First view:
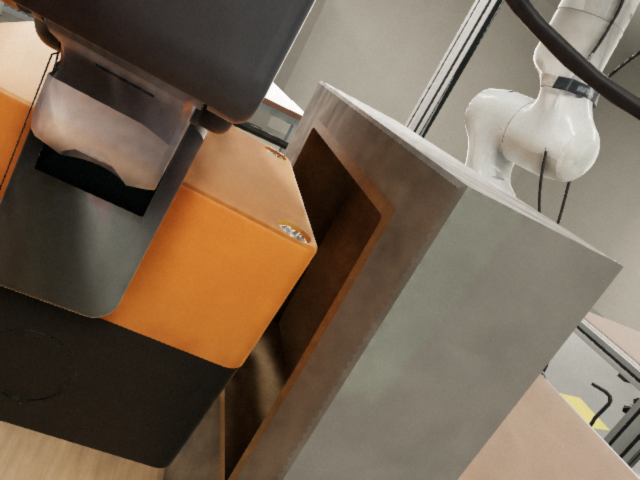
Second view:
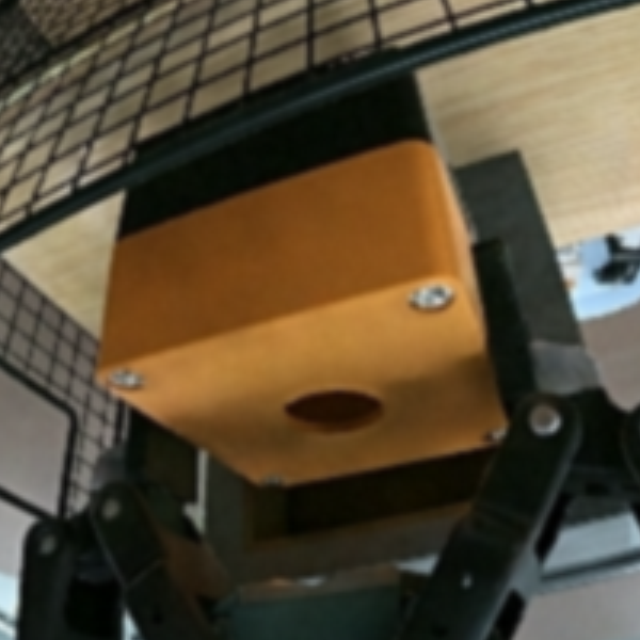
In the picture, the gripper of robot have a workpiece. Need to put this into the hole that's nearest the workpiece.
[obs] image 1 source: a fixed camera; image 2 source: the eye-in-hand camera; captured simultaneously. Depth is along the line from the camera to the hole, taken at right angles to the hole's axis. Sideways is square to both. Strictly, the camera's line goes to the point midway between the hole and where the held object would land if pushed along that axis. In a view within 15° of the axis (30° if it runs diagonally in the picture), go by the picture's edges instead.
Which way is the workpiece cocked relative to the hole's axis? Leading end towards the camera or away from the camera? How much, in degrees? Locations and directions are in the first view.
Away, 1°
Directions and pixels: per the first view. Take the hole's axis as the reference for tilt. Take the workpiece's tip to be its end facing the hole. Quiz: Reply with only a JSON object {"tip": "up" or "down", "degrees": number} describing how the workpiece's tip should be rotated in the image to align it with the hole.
{"tip": "up", "degrees": 5}
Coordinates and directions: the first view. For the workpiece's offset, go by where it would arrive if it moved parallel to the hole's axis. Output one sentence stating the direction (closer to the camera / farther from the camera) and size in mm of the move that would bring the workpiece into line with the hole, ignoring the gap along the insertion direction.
Move it 8 mm closer to the camera.
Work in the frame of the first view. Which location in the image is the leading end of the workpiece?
(242,291)
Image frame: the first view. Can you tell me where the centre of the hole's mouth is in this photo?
(277,274)
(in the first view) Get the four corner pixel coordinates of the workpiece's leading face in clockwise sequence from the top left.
(291,159), (323,253), (174,472), (197,311)
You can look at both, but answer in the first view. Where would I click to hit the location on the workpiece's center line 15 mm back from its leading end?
(192,268)
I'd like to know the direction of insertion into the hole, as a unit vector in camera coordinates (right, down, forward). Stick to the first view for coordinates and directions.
[0.87, 0.36, 0.33]
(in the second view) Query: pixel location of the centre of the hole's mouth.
(372,404)
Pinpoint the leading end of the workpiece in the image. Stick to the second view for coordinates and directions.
(376,361)
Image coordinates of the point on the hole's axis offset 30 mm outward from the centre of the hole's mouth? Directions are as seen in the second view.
(330,349)
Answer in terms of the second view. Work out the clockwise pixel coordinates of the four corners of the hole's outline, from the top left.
(255,340), (483,273), (528,487), (252,543)
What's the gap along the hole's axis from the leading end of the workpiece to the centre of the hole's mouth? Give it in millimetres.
5 mm
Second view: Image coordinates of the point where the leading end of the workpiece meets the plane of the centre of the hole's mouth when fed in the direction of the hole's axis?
(383,370)
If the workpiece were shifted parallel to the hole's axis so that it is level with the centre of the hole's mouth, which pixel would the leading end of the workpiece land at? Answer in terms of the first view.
(259,297)
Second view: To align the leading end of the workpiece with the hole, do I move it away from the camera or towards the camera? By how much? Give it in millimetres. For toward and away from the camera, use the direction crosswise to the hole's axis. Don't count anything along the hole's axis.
Towards, 7 mm
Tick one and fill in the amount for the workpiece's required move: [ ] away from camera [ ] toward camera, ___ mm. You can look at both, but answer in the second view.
Toward camera, 7 mm
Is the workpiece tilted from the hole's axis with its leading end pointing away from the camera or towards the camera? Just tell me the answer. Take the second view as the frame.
Away
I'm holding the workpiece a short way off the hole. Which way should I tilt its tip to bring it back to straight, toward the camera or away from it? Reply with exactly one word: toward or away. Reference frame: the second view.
toward
